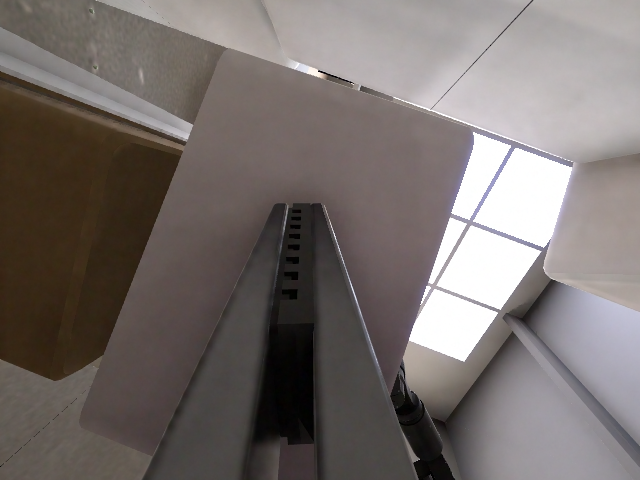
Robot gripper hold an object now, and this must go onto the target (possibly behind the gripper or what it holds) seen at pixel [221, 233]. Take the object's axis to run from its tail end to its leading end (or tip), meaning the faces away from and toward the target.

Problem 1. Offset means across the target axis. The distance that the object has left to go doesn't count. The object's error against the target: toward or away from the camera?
Away

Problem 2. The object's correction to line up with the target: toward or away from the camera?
Toward

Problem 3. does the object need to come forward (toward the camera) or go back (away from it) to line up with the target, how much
forward, 15.8 mm
